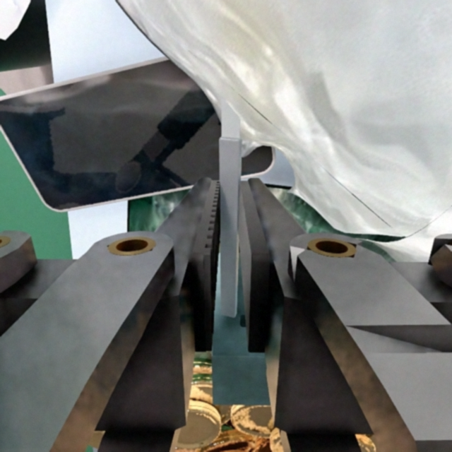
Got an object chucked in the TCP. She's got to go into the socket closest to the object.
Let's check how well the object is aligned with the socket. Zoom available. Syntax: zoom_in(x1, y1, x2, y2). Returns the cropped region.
zoom_in(190, 250, 290, 350)
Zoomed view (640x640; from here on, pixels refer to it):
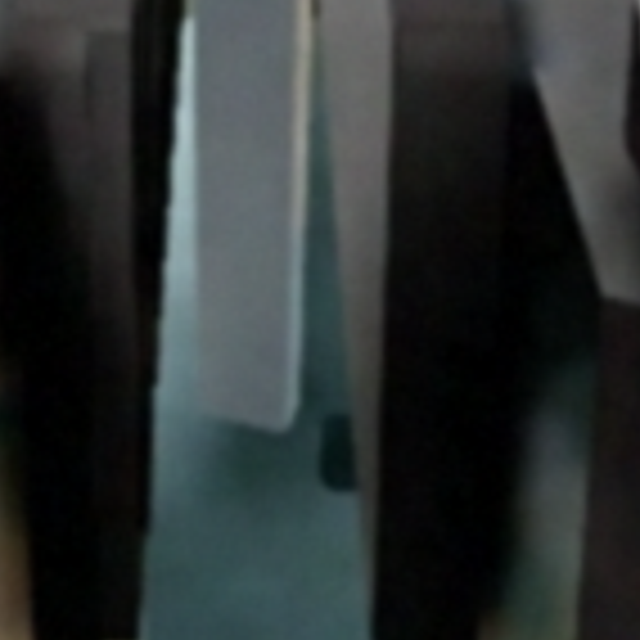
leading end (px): [247, 409]
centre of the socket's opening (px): [390, 453]
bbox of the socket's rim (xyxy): [315, 414, 469, 494]
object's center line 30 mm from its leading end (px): [250, 94]
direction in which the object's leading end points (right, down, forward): [0.00, 0.84, 0.54]
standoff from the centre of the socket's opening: 3 mm
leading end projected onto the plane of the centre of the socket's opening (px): [246, 440]
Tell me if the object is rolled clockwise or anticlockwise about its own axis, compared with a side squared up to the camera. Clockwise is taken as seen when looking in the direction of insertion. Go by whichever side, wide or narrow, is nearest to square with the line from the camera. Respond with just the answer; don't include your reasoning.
clockwise
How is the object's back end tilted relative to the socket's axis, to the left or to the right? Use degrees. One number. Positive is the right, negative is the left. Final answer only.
0
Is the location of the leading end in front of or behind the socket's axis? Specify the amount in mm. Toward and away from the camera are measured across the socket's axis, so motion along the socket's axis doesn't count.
0 mm
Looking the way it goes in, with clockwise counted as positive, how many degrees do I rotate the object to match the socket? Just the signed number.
-17
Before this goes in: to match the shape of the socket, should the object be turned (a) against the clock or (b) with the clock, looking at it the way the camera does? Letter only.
a
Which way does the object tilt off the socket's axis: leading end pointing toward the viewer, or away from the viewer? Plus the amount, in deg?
away, 1°
